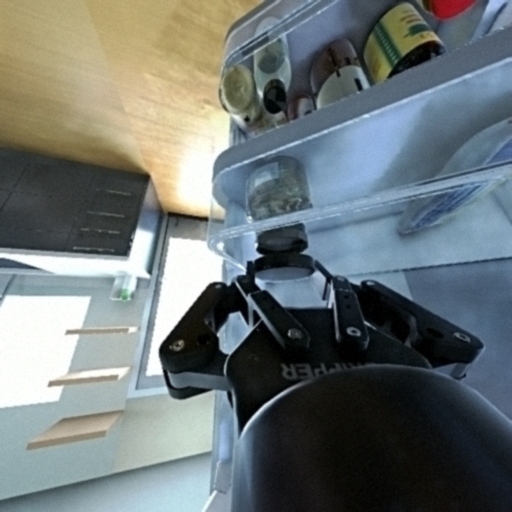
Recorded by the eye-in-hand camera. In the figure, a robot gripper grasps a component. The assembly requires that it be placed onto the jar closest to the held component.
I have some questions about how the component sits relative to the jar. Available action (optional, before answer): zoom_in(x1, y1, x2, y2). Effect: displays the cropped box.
zoom_in(220, 200, 320, 300)
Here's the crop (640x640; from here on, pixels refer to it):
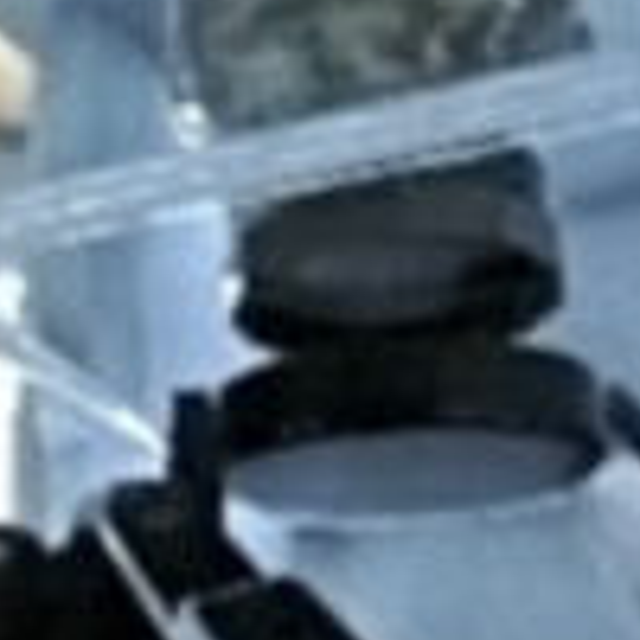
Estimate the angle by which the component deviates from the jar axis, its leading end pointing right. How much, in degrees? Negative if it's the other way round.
-0.5
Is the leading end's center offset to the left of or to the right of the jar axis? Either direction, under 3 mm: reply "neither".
neither
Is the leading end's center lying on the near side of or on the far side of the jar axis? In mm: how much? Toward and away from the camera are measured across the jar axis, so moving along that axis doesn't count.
Hard to tell from this view: probably between 2.0 mm to the near side and 10.0 mm to the far side. I'd look again from closer, or from another side.
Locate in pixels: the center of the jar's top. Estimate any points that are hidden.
[394, 311]
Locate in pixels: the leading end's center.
[398, 403]
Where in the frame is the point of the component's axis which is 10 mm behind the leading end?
[403, 468]
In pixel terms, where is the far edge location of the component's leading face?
[402, 451]
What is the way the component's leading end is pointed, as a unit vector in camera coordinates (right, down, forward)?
[-0.02, -0.94, 0.34]
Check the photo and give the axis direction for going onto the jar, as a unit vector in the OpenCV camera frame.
[-0.01, -0.94, 0.34]
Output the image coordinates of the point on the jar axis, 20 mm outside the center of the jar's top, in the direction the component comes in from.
[402, 435]
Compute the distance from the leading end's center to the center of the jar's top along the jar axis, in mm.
14.4
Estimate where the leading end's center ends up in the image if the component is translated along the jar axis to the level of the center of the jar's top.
[393, 316]
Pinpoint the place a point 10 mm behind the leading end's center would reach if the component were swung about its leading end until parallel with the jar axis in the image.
[403, 467]
